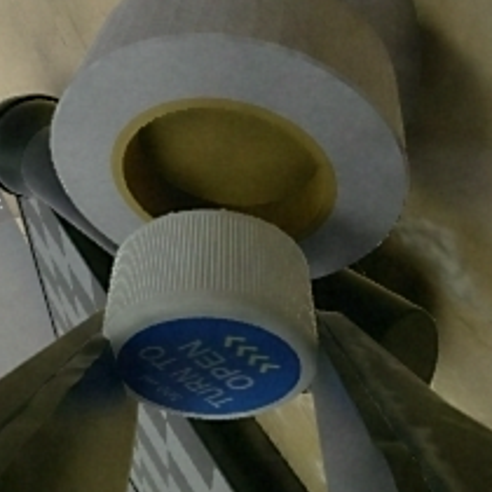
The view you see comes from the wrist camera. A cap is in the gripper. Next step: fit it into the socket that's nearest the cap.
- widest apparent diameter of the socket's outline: 205 px
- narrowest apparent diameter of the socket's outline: 135 px
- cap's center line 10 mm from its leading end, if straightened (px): (199, 335)
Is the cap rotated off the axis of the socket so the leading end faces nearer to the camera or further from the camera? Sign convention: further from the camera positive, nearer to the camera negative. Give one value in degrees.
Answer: +4
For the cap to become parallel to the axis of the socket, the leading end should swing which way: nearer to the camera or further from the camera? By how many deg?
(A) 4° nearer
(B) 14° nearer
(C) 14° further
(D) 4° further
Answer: A
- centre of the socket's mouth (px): (220, 184)
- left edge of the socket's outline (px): (122, 164)
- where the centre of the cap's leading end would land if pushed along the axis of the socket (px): (218, 231)
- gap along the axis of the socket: 8.2 mm
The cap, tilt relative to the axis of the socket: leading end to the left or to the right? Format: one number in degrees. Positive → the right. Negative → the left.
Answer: -7
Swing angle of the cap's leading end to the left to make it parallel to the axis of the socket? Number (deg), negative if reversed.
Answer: -7
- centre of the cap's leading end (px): (210, 274)
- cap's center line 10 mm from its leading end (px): (209, 333)
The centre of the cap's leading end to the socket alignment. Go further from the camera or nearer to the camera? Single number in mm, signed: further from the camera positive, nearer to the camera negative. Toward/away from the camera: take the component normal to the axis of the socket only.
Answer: -11.7
